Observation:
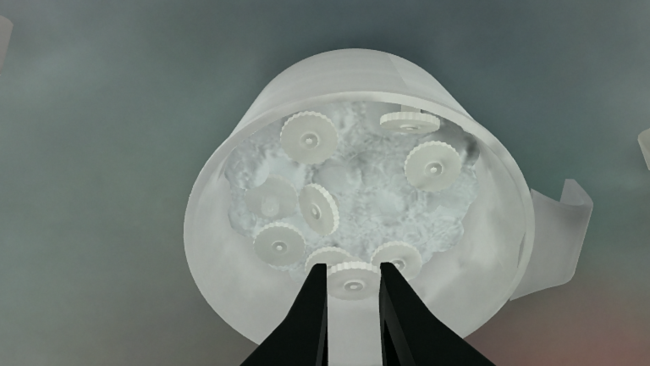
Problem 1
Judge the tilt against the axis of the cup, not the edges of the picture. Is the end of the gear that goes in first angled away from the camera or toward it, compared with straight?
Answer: toward

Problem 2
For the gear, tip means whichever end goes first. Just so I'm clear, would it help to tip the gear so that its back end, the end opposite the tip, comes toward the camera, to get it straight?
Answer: Yes

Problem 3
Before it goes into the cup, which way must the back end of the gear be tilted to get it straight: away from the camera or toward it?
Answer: The back end must be tilted 16.3° toward the camera.

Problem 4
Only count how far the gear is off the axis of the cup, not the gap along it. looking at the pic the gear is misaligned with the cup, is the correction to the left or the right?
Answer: to the right

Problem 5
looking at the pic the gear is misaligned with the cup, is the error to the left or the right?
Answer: to the left

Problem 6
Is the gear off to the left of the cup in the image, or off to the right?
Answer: It's off to the left.
